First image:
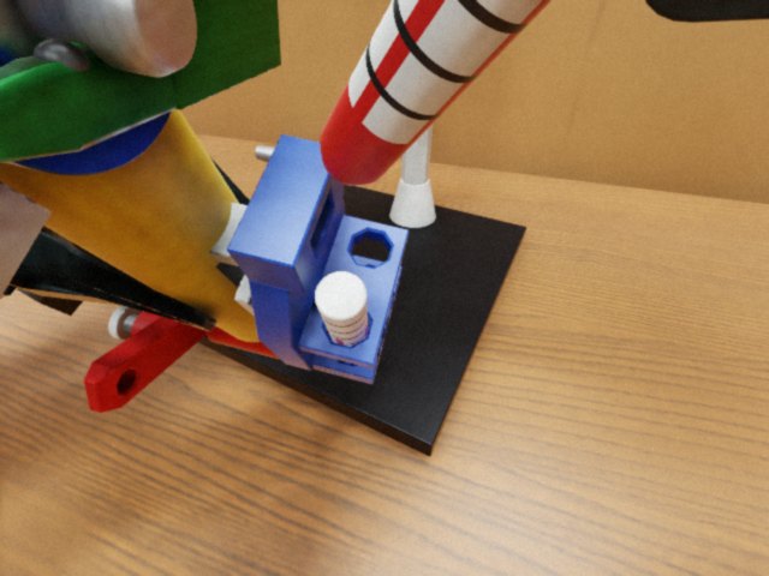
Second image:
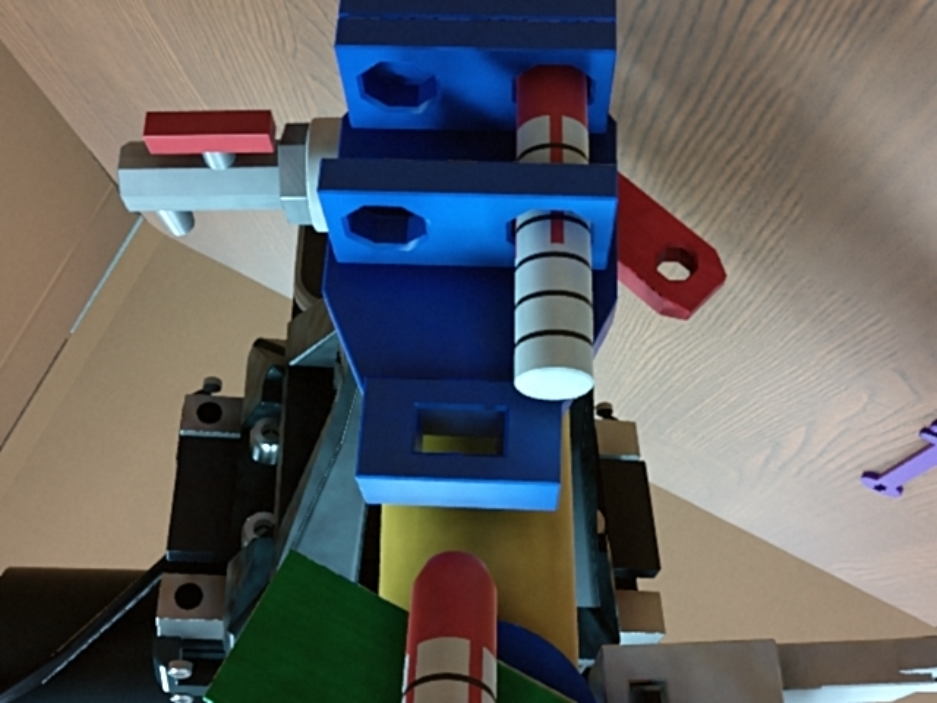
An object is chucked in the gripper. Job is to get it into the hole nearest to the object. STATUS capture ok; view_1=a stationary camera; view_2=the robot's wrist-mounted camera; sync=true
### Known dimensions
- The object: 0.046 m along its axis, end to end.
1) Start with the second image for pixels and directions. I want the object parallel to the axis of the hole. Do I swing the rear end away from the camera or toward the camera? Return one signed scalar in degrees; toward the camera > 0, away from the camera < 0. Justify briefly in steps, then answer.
If it were straight, the object would be seen about 77° from end-on
It's seen about 51° from end-on
Its rear end leans 77 - 51 = 26° toward the camera, so its leading end points away from the camera
So: -26

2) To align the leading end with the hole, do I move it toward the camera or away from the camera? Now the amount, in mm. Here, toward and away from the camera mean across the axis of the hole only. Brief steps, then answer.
The second image: leading end at [455, 569], hole at [386, 228]
The first image: leading end at [346, 162], hole at [370, 247]
Let g be the gap along the axis, d the offset away from the second image's camera, and s the offset to the right in the second image
s ≈ 10.0 mm
In the second image it looks 35.8 mm out along the axis: 0.87 g + 0.49 d - 0.02 s = 35.8
In the first image it looks -3.0 mm across the axis (right is positive): -0.93 d - 0.36 s = -3.0
Solving: g = 41.7 mm, d = -0.6 mm
So: away, 0.6 mm
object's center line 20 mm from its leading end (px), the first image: [434, 42]
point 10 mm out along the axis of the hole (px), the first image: [370, 226]
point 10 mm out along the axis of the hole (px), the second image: [381, 301]
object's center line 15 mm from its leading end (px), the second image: [449, 691]
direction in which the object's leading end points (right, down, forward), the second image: [0.03, -0.64, 0.77]
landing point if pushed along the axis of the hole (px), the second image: [468, 230]
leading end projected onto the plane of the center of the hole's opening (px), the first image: [358, 283]

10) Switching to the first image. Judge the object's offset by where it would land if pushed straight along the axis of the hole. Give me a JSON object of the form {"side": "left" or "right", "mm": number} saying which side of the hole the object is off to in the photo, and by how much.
{"side": "left", "mm": 3.4}

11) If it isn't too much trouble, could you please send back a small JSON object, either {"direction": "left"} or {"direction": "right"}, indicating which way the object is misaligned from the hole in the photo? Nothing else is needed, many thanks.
{"direction": "left"}
